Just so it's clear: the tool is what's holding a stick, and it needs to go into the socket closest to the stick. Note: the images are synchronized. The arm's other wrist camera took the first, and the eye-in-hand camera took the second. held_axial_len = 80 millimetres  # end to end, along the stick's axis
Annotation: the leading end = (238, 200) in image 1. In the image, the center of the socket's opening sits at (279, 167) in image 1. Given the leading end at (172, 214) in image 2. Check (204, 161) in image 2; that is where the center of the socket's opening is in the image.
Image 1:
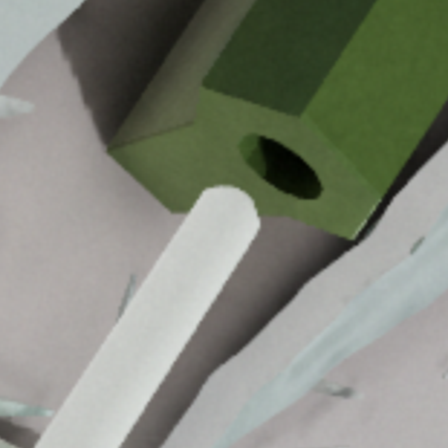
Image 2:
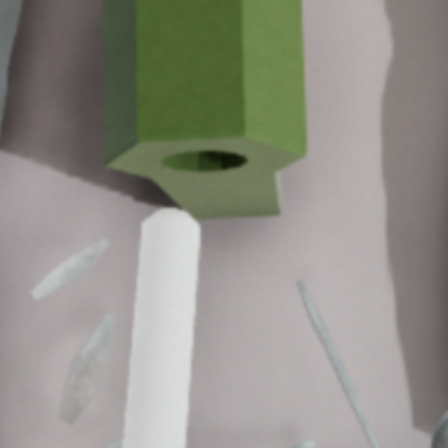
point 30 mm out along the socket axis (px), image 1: (126, 399)
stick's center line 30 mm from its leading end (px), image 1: (85, 435)
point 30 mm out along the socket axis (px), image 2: (208, 408)
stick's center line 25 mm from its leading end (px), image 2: (156, 419)
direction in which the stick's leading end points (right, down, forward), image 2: [0.08, -0.91, 0.40]
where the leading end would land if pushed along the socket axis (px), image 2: (171, 156)
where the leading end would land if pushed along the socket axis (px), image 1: (275, 143)
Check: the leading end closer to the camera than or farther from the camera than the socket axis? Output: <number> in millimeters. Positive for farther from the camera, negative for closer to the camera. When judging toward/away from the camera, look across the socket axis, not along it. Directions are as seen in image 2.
-2.9
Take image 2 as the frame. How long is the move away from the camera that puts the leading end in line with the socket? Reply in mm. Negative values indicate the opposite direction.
2.9
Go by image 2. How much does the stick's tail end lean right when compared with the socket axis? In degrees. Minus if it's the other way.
-5
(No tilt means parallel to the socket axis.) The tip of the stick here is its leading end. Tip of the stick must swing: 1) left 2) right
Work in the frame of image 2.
1
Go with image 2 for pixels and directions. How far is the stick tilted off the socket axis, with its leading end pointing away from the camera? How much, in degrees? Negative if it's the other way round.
8
